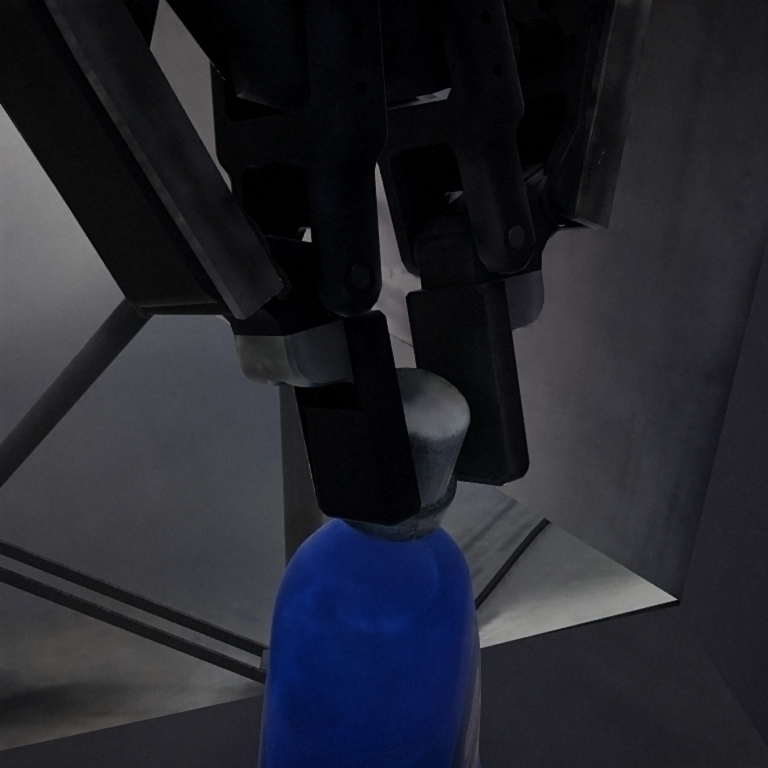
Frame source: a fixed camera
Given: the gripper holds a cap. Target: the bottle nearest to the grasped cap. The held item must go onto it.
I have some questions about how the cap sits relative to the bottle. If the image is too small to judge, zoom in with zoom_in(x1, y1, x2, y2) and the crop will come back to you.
zoom_in(250, 330, 550, 630)
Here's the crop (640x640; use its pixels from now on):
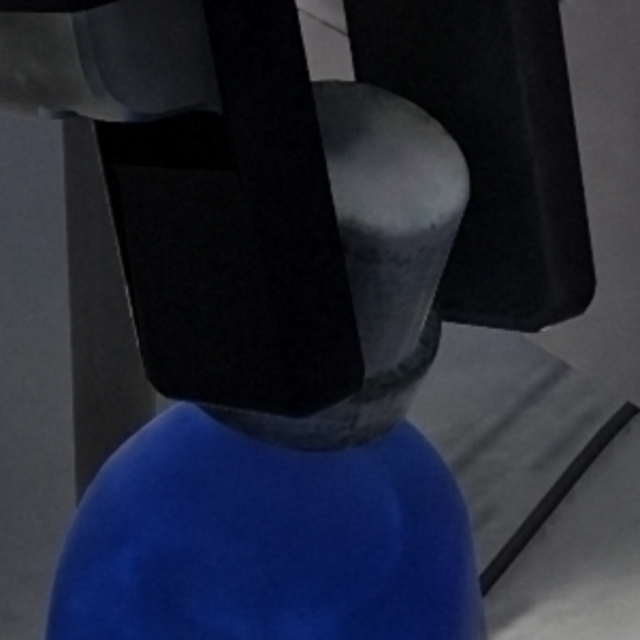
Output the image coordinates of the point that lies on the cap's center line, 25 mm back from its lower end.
[365, 151]
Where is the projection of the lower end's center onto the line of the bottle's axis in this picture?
[272, 400]
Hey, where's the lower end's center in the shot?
[286, 347]
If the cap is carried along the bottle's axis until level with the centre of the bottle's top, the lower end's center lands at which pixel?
[284, 406]
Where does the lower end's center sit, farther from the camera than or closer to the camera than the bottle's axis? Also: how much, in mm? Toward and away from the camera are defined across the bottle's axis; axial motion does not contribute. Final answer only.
farther, 7 mm
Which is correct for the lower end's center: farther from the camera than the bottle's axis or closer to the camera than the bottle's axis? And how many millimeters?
farther, 7 mm
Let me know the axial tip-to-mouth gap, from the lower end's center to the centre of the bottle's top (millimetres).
8 mm
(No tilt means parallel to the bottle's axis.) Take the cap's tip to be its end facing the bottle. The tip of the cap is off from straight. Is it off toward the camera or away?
away
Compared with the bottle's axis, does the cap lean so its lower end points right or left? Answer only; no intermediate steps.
left
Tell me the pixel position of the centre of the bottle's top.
[270, 459]
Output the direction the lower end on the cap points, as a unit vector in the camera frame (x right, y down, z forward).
[-0.27, 0.72, 0.64]
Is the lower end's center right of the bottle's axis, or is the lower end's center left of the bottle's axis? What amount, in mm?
right, 1 mm
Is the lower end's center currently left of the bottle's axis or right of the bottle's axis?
right
